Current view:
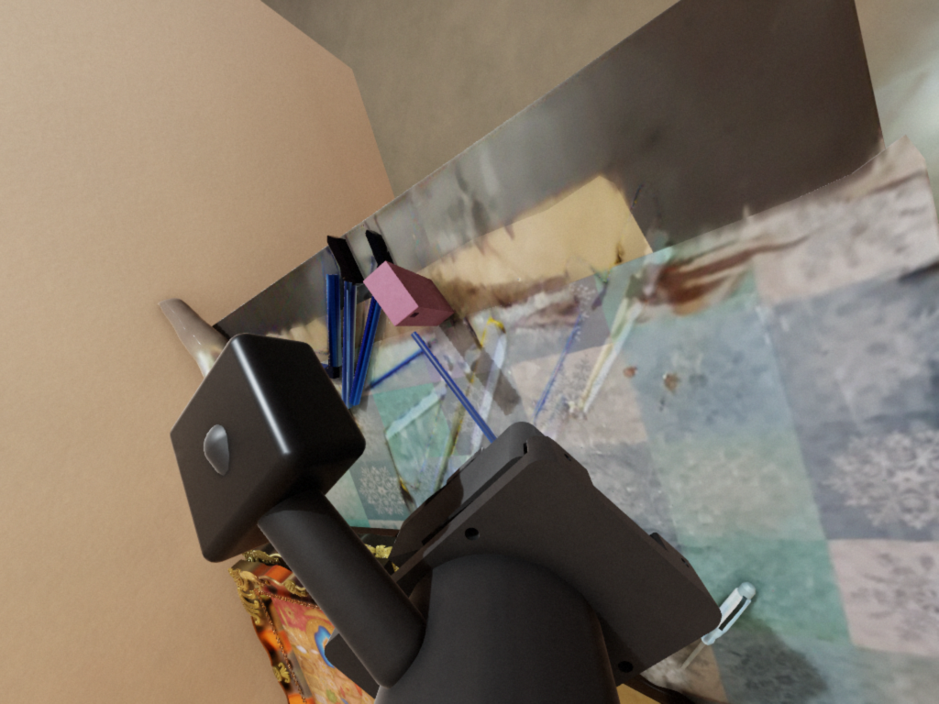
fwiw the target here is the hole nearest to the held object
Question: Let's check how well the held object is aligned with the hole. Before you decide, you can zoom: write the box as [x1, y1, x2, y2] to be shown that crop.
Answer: [370, 300, 470, 400]
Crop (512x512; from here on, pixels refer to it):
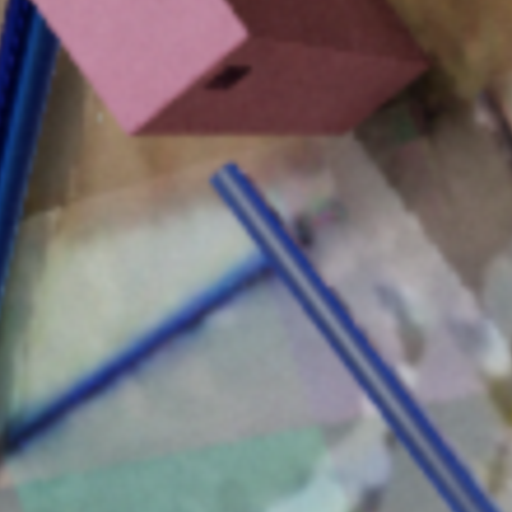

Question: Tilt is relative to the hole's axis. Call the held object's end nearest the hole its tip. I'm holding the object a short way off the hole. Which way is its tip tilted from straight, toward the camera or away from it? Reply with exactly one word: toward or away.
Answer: away

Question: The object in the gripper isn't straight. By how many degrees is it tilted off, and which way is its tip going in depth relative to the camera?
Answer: 23°, tip away from the camera

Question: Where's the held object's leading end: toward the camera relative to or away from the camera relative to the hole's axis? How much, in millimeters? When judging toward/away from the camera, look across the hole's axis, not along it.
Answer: Can't tell exactly from this view: probably between 12 mm toward and 1 mm toward. A closer look or another angle would help.

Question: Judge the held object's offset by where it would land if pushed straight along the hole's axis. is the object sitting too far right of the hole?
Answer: no

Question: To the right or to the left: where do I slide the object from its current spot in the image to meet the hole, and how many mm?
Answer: To the right, 8 mm

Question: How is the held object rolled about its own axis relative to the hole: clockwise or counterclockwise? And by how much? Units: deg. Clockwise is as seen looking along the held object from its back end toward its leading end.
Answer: Can't tell exactly from this view: probably between 30° clockwise and 6° counterclockwise. A closer look or another angle would help.

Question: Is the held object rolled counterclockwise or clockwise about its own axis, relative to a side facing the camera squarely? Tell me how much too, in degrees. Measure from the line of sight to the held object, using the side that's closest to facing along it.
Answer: Hard to tell from this view: somewhere between 19° clockwise and 17° counterclockwise. A closer look or another angle would help.
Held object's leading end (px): [232, 181]
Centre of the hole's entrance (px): [227, 78]
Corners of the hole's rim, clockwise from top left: [199, 89], [228, 65], [254, 67], [226, 91]
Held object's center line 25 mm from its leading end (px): [320, 300]
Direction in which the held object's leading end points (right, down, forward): [-0.57, -0.69, 0.45]
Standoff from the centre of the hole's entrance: 15 mm
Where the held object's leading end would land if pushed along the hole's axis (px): [174, 100]
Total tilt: 23°
